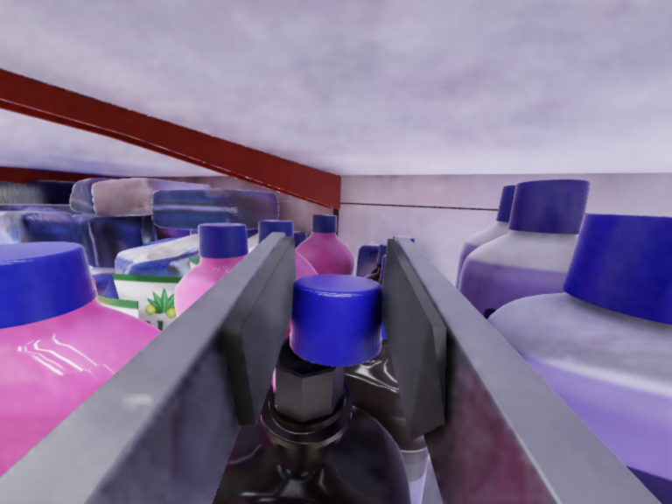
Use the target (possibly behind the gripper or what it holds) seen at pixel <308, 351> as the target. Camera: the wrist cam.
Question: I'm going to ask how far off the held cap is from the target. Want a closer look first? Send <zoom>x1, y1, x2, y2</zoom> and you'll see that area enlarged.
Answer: <zoom>240, 220, 440, 420</zoom>
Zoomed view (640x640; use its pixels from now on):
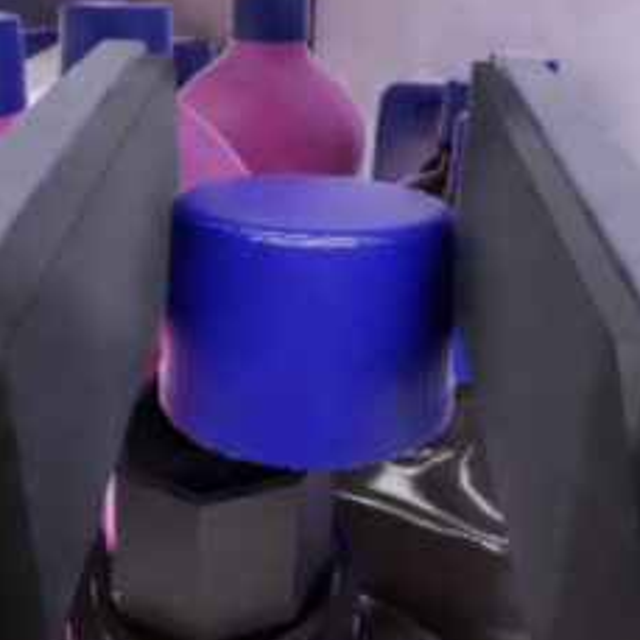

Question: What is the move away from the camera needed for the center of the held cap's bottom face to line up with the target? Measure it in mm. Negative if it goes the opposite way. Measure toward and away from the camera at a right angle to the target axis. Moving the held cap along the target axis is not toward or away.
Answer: 0.6

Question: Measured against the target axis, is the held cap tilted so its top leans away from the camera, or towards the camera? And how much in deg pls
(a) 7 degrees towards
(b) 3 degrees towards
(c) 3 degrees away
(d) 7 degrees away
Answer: d

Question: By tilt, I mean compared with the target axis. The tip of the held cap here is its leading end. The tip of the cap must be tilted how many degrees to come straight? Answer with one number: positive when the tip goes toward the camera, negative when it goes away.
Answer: -7°

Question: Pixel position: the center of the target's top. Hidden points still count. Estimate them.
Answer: (220, 421)

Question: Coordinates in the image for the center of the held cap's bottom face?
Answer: (306, 388)

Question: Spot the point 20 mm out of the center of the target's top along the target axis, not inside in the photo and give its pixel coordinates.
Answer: (223, 232)

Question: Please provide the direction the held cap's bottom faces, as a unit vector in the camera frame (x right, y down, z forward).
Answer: [-0.04, 1.00, 0.09]

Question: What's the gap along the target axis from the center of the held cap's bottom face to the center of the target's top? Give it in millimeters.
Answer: 4.2 mm

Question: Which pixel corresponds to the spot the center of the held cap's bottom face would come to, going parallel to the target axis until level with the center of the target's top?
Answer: (304, 425)

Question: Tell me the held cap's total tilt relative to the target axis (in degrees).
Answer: 7 degrees
